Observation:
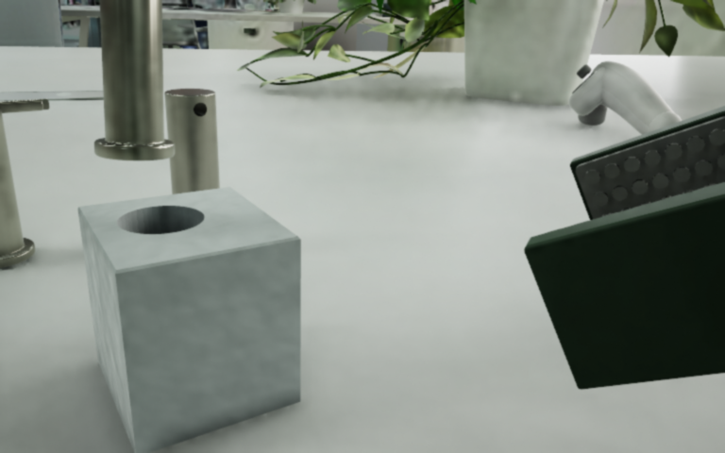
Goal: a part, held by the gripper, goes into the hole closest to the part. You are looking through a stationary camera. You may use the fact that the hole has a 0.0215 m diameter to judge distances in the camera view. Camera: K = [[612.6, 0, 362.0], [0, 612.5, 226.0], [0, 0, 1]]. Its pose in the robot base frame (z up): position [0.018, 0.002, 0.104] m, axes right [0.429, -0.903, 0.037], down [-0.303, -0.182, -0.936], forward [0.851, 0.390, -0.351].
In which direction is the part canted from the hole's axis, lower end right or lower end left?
left
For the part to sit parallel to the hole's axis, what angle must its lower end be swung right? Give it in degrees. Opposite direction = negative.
4
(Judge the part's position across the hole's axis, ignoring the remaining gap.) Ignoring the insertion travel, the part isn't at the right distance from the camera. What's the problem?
It's too close to the camera.
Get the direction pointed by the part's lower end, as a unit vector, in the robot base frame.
[-0.11, -0.02, -0.99]
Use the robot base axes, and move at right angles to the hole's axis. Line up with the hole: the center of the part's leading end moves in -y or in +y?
-y
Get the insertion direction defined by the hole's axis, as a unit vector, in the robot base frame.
[0.00, 0.00, -1.00]
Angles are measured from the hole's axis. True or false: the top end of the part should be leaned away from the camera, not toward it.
False
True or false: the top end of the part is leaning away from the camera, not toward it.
True
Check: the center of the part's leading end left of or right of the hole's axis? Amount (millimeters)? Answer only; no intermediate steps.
4.8 mm left
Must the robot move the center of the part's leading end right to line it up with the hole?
yes
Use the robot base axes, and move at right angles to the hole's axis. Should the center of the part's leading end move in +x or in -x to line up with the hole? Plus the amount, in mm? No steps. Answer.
4.3 mm +x
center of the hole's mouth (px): [161, 219]
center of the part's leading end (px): [135, 155]
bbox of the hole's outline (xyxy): [117, 205, 204, 234]
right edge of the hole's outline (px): [204, 215]
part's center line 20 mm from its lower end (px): [133, 70]
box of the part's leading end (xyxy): [94, 149, 174, 161]
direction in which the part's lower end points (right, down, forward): [-0.07, 0.97, 0.25]
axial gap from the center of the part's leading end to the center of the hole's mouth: 17.4 mm
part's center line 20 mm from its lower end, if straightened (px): [127, 71]
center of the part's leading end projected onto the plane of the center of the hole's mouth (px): [142, 222]
